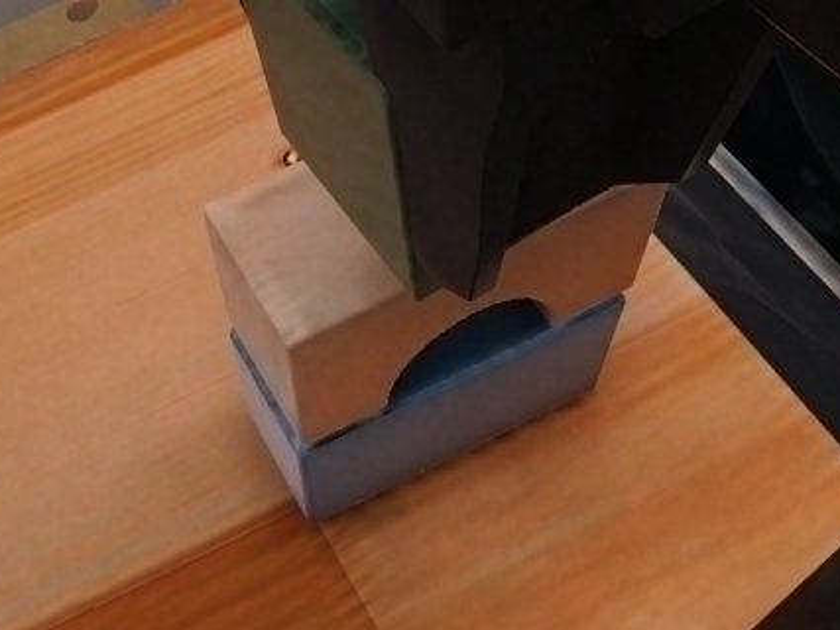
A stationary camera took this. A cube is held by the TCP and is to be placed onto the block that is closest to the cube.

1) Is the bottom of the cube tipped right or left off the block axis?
right

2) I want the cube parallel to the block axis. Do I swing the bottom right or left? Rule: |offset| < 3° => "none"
left

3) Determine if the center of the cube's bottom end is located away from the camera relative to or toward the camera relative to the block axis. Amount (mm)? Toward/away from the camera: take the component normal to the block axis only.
toward, 16.4 mm

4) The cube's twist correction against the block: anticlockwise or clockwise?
The twist correction is clockwise.

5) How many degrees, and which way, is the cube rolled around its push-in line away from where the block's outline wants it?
2° counterclockwise.

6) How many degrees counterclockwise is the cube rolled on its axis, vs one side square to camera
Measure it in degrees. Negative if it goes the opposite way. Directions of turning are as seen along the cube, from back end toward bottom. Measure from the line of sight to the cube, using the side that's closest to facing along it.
30

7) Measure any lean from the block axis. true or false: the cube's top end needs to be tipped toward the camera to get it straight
false

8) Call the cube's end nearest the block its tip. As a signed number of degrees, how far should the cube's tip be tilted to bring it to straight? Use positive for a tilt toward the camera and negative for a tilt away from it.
+2°
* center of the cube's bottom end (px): (466, 141)
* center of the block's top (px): (340, 225)
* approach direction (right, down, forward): [0.14, 0.45, 0.88]
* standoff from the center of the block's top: 31.9 mm
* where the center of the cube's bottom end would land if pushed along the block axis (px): (451, 318)
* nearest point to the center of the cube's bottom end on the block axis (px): (327, 39)
